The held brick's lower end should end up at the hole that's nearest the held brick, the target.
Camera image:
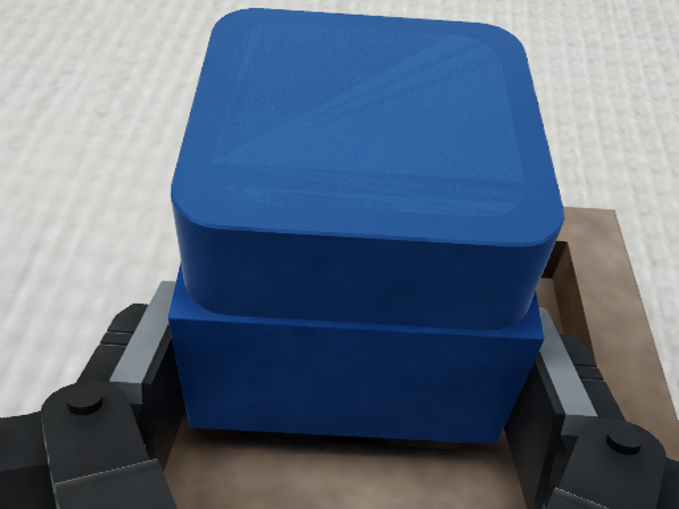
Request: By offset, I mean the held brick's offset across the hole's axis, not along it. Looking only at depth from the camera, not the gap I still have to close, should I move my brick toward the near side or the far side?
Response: Toward the far side.
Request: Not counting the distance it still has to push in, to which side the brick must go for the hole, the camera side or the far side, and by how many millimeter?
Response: To the far side, 8 mm.
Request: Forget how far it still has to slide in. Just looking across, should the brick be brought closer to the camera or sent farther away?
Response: farther away
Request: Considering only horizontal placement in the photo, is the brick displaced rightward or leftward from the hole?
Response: It's displaced leftward.
